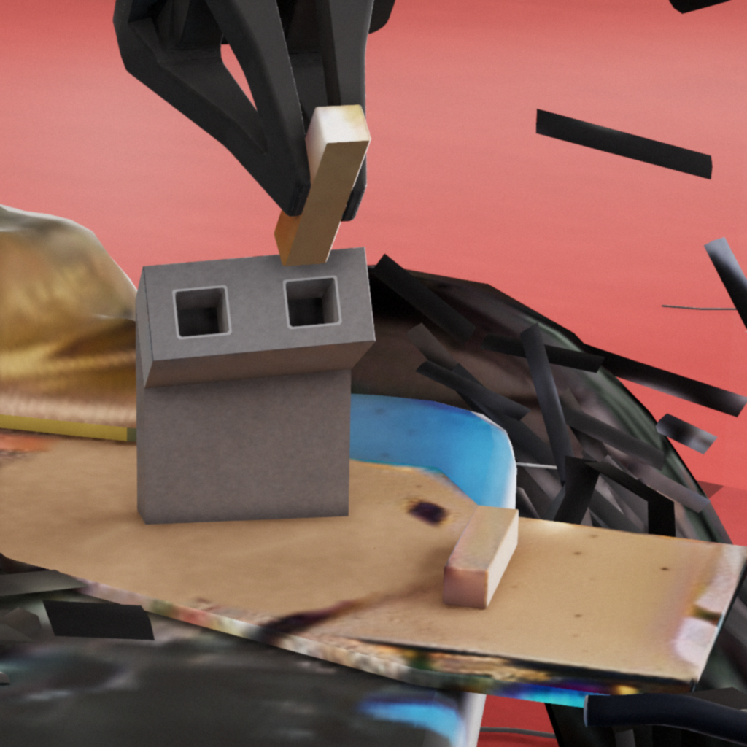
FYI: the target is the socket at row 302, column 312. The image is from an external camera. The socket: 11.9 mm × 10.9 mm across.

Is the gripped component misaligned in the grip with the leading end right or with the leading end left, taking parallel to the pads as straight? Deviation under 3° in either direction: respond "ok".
ok
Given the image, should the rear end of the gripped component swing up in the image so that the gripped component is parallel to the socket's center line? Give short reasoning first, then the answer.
Leading end at (299, 248)
30 mm back along its center line: (326, 172)
If it were straight, that would be at (312, 224)
The difference has a component of 55.6 px up in the image
At about 4.32 px/mm, that's 55.6 / 4.32 = 12.9 mm
Its rear end leans asin(12.9 / 30) = 25° that way, so its leading end points down in the image
Final answer: no
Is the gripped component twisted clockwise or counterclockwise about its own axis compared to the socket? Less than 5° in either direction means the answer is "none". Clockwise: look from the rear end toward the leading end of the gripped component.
none
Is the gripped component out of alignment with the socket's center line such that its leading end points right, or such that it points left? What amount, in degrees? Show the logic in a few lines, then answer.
Leading end at (299, 248)
30 mm back along its center line: (326, 172)
If it were straight, that would be at (312, 224)
The difference has a component of 14.8 px right
At about 4.38 px/mm, that's 14.8 / 4.38 = 3.4 mm
Its rear end leans asin(3.4 / 30) = 7° that way, so its leading end points left
Final answer: 7° left
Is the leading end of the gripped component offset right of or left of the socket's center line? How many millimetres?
3.7 mm left
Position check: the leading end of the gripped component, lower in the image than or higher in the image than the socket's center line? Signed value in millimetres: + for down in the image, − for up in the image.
-11.8
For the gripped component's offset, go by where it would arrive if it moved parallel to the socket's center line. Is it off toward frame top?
Yes
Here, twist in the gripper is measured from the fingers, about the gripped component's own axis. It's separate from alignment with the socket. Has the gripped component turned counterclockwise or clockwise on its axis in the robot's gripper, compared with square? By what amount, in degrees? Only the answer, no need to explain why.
2° clockwise
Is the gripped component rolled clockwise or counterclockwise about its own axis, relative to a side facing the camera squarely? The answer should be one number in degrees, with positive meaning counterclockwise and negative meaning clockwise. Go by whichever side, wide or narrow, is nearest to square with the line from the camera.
29
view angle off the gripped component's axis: 38°
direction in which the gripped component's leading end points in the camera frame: [-0.23, 0.54, 0.81]
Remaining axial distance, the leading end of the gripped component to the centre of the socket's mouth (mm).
Hard to tell from nearly end-on: roughly 0 to 46 mm. A side view would settle it.
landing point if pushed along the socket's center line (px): (297, 253)
